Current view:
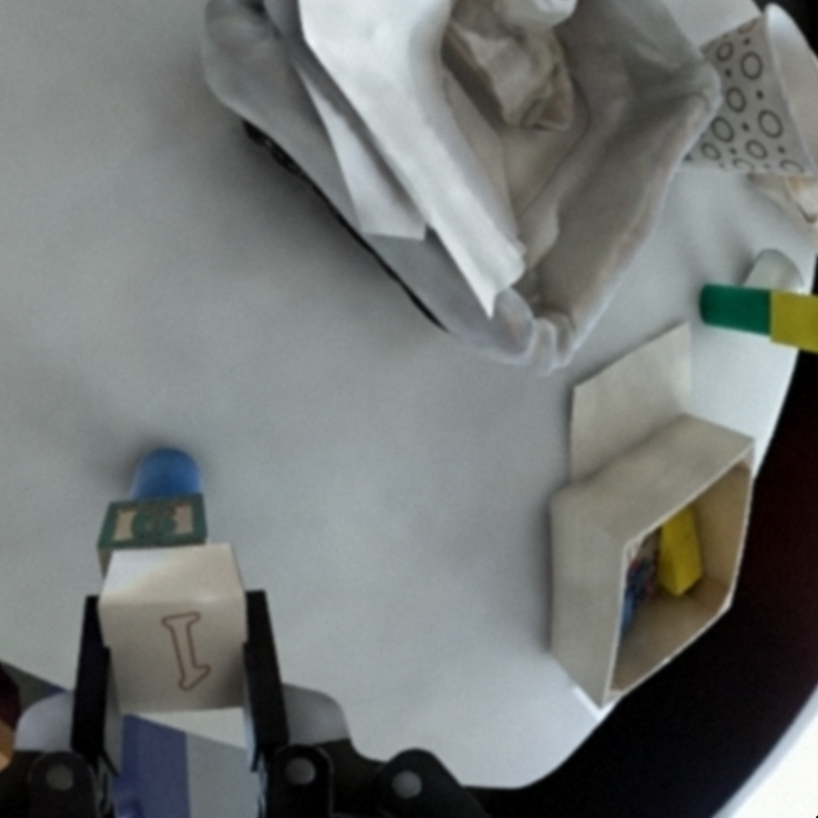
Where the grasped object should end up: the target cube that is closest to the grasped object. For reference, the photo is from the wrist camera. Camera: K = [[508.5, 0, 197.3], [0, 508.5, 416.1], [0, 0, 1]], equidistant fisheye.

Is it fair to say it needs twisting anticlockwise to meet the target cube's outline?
Yes
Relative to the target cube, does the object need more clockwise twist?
No.
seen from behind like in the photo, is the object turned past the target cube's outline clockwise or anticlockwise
clockwise
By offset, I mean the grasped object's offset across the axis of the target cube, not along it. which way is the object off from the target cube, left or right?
right
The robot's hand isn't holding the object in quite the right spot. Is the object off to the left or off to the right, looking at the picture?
It's off to the right.
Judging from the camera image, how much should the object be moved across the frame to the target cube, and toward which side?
4.8 mm toward the left
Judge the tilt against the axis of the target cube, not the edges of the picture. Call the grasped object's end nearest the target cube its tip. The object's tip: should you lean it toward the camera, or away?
toward
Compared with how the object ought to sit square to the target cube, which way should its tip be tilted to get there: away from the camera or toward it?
Toward it
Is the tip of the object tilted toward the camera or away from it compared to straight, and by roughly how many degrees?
Away from the camera, 6°
